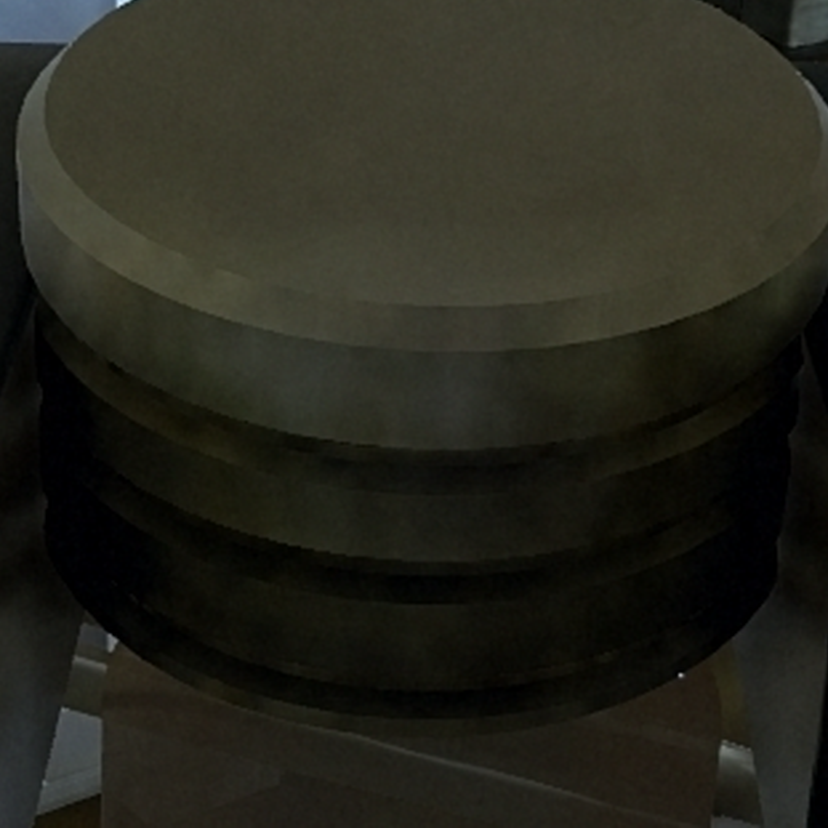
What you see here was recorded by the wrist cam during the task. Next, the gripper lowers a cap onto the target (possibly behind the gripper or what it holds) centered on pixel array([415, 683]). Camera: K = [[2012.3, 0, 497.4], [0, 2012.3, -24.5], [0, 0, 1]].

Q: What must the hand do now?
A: Swing the cap's rear end 6.4° further from the camera, pivoting on its leading end. Move the cap 3.8 mm nearer to the camera. Then push it straight on.
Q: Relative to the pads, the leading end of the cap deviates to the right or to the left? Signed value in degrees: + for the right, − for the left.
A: -0.3
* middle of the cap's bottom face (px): [420, 458]
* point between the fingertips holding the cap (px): [425, 242]
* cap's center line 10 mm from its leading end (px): [429, 249]
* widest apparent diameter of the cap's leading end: 760 px
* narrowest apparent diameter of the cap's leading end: 484 px
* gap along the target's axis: 8.0 mm
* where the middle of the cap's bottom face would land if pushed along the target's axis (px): [409, 625]
